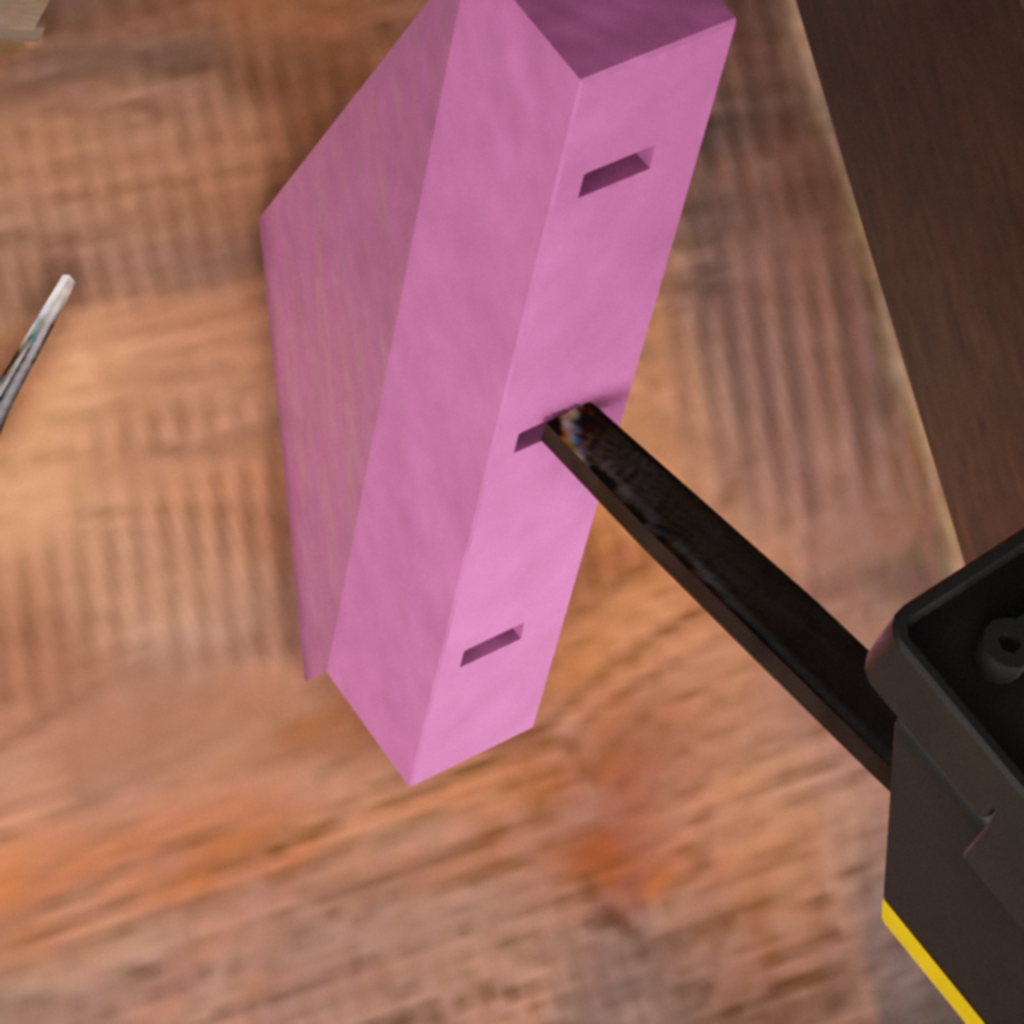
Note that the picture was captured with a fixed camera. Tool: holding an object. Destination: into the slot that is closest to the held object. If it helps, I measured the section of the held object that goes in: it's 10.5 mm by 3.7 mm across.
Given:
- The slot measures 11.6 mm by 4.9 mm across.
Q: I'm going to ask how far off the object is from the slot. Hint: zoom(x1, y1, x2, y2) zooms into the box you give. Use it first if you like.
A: zoom(510, 330, 790, 610)
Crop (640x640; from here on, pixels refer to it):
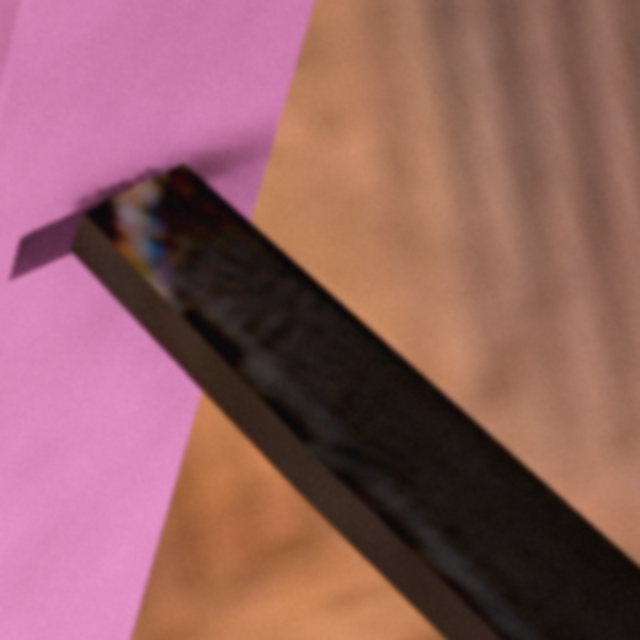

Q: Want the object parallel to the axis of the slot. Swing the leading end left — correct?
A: no

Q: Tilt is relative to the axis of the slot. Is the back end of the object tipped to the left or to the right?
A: right

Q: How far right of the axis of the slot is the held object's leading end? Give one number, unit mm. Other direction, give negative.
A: 2.5

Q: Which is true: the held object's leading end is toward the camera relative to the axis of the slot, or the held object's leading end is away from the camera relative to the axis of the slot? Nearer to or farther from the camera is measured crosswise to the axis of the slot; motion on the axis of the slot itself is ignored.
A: toward

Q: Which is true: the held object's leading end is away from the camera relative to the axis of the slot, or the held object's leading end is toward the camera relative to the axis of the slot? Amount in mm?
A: toward, 0.7 mm

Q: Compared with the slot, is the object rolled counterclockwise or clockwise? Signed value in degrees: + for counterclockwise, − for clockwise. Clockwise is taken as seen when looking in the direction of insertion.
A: -8

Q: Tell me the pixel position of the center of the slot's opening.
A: [90, 225]

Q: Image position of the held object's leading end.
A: [126, 205]

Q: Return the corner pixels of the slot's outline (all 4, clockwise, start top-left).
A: [19, 236], [171, 168], [158, 215], [7, 283]

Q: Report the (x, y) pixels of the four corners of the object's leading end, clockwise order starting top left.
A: [82, 213], [184, 160], [170, 199], [68, 251]

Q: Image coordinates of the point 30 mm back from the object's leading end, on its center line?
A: [452, 521]

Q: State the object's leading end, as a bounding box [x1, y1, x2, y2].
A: [68, 160, 184, 251]

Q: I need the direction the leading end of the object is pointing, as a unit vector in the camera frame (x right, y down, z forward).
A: [-0.66, -0.65, 0.38]

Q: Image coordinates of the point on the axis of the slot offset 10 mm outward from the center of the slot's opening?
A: [179, 340]

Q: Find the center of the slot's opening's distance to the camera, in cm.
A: 51.5 cm

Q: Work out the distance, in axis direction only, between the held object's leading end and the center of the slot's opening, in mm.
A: 0.8 mm

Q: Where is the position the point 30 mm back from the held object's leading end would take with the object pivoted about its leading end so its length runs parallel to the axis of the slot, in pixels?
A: [401, 556]

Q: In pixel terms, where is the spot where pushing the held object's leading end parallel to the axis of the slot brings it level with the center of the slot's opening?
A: [119, 196]
